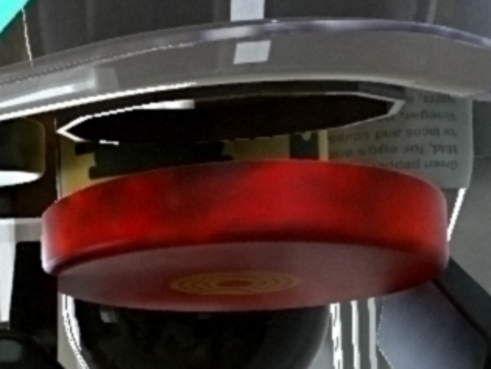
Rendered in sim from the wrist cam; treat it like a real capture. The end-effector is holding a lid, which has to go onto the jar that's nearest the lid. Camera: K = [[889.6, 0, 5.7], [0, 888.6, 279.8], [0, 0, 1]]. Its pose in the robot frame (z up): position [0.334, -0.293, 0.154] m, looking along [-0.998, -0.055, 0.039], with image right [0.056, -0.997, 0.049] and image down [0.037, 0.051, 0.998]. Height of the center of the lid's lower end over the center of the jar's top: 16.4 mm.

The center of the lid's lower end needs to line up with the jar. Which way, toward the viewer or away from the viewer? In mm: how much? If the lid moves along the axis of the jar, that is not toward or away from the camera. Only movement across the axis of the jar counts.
Can't tell exactly from this view: somewhere between 2.0 mm away and 12.0 mm away. A closer look or another angle would help.
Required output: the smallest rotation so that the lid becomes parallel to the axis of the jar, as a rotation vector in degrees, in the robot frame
[4, -13, 0]
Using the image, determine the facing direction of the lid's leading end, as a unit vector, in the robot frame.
[-0.22, -0.07, -0.97]
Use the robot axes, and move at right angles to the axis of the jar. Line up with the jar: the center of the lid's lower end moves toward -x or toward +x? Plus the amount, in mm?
4.8 mm -x
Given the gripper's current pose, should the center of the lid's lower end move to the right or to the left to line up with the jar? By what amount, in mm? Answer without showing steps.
0.8 mm left
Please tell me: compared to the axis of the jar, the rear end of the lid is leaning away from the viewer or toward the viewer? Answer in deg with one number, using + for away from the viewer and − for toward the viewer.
-13.4
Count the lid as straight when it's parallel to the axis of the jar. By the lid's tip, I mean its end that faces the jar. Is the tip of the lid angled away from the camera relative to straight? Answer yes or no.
yes
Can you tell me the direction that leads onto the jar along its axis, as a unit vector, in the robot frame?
[0.00, 0.00, -1.00]
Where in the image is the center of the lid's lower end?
(232, 219)
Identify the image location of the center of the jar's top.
(224, 124)
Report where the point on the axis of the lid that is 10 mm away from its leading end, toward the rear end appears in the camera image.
(234, 277)
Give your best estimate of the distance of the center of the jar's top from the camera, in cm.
16.0 cm
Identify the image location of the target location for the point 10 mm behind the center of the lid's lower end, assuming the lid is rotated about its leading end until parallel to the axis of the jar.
(234, 278)
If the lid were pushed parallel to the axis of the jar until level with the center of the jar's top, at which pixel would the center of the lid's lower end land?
(228, 120)
